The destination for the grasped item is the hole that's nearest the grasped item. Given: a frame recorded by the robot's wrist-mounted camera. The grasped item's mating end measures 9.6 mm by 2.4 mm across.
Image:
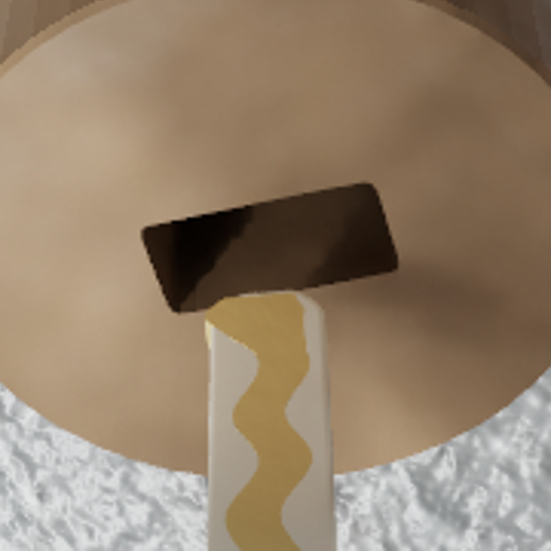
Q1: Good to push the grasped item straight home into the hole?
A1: Not yet. Roll the grasped item 10° counterclockwise, as seen from its tail end. Then push it straight in.
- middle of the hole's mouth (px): (270, 249)
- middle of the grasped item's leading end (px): (264, 303)
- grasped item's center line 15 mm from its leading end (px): (267, 510)
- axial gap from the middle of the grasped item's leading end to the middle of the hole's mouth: 4.5 mm
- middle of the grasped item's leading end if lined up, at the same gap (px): (270, 303)
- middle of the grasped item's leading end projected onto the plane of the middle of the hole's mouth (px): (264, 249)
